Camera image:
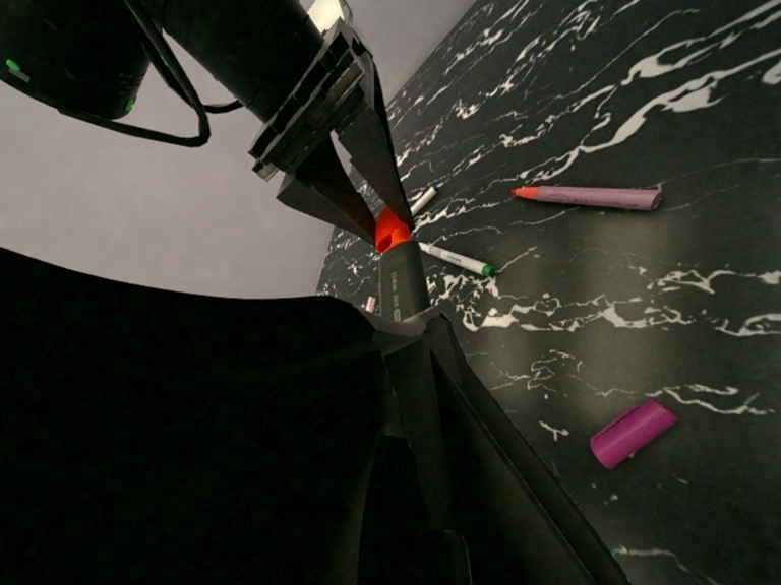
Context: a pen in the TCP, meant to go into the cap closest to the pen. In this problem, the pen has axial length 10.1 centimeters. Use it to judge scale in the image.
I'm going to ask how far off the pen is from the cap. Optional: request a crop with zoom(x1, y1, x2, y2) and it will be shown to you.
zoom(340, 170, 450, 280)
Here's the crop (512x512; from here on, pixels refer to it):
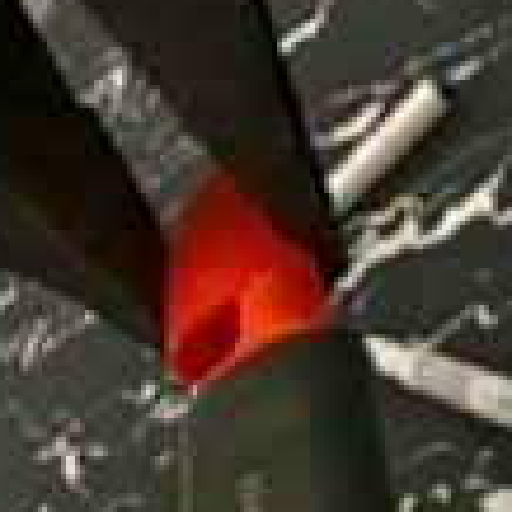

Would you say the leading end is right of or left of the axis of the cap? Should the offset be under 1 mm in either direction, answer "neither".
right

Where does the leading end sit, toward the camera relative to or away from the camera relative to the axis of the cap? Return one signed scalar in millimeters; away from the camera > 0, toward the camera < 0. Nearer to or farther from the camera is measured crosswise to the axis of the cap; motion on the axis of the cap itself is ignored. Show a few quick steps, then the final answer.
Leading end at [264, 276], cap at [244, 340]
Gap along the axis ≈ 1.2 mm
Pushed straight in, it lands at [263, 270]
Its miss has a component of 67.0 px toward the camera
Scale that way ≈ 5.02 px/mm
Offset = 67.0 / 5.02 = 13.3 mm
Answer: -13.3

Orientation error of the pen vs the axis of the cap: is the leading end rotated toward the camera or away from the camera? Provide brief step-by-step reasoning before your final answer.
Leading end at [264, 276]
30 mm back along its center line: [277, 412]
If it were straight, that would be at [280, 433]
The difference has a component of 19.9 px toward the camera
At about 5.2 px/mm, that's 19.9 / 5.2 = 3.8 mm
Its rear end leans asin(3.8 / 30) = 7° that way, so its leading end points away from the camera
Answer: away

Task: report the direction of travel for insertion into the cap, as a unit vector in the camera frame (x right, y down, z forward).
[-0.05, -0.83, 0.56]
